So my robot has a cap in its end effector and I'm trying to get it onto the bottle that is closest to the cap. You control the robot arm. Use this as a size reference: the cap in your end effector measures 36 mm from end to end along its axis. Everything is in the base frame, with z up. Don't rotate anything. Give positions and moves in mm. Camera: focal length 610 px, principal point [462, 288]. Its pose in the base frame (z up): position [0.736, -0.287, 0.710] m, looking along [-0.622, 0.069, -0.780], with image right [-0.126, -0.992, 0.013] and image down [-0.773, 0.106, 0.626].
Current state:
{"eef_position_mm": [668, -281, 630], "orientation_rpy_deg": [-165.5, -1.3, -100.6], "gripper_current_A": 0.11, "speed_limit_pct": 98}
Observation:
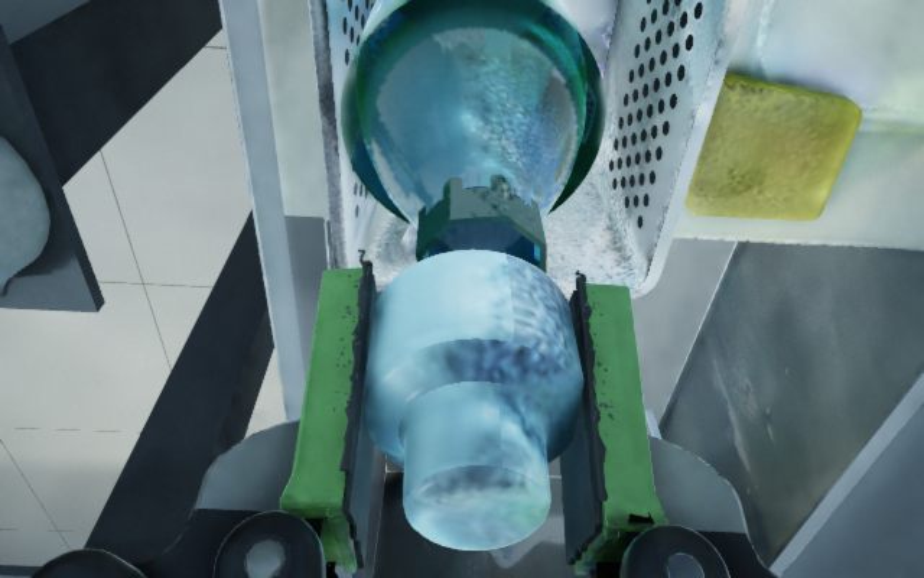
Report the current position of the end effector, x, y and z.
[668, -281, 630]
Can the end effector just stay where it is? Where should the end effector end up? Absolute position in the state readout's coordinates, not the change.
[668, -281, 630]
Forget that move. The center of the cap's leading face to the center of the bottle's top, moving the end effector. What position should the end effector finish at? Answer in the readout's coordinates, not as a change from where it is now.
[661, -283, 605]
